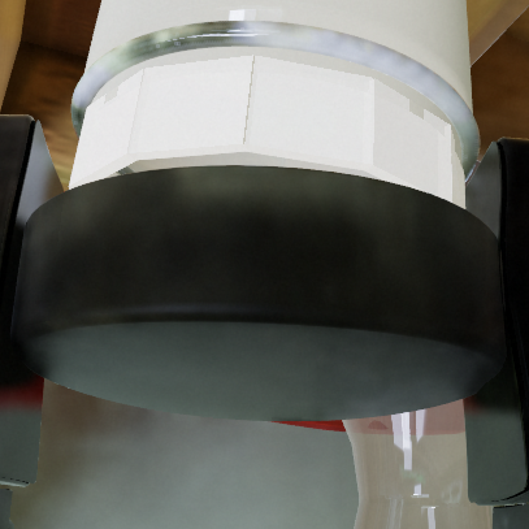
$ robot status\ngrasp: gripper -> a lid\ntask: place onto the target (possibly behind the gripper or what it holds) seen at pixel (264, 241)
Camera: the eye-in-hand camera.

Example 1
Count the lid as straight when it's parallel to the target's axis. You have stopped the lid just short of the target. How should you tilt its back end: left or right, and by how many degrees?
Left, 4°

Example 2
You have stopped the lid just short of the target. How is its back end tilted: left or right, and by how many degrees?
Right, 4°

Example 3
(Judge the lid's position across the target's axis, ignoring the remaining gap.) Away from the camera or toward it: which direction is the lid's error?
Toward the camera.

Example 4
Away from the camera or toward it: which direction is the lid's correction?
Away from the camera.

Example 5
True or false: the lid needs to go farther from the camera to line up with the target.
True
